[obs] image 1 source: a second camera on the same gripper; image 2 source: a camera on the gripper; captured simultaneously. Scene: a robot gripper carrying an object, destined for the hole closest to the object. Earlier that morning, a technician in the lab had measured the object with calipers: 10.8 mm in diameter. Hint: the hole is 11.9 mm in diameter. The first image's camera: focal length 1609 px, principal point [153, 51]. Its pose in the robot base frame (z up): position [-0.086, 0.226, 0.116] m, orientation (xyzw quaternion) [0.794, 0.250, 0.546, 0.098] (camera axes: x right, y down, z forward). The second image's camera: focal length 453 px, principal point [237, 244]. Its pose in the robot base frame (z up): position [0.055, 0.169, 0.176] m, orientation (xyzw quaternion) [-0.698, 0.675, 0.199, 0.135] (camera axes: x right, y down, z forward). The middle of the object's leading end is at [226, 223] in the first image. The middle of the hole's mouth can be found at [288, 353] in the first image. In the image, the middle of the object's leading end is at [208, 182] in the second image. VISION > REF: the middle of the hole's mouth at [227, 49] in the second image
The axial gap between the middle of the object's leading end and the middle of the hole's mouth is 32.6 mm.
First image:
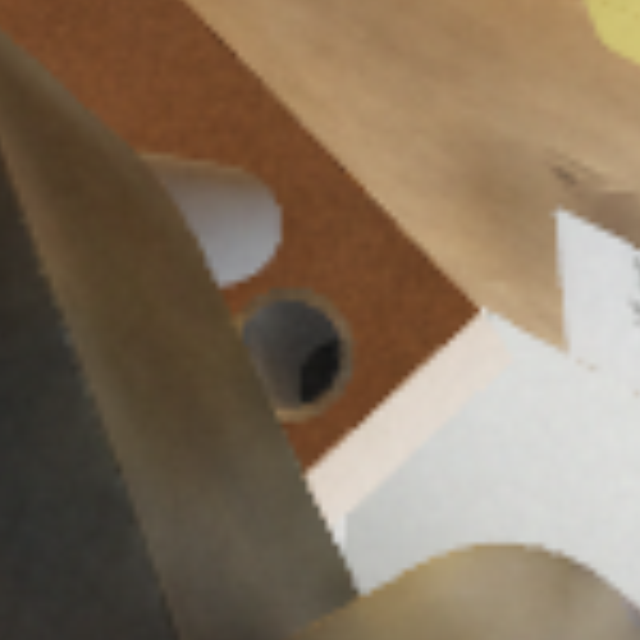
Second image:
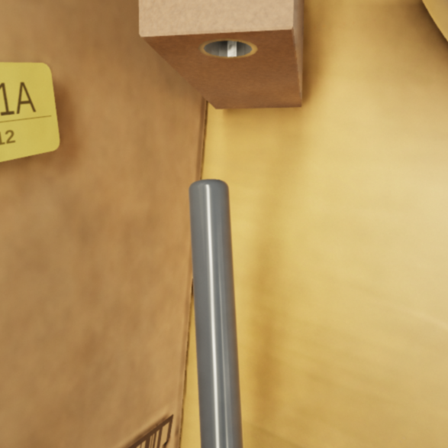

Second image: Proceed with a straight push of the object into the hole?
No. Tilt the object's tail end 3° left and 11° farther from the camera, pivoting on its leading end. Move the object 4.8 mm right and 6.8 mm closer to the camera. Then push it straight in.
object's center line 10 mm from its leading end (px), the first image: [205, 224]
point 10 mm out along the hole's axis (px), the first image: [269, 342]
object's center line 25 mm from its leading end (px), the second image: [213, 275]
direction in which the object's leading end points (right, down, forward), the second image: [-0.06, -0.99, 0.10]
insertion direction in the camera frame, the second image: [0.01, -1.00, -0.09]
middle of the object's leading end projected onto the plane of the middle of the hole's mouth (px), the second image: [209, 57]
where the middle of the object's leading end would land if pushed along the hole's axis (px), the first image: [295, 279]
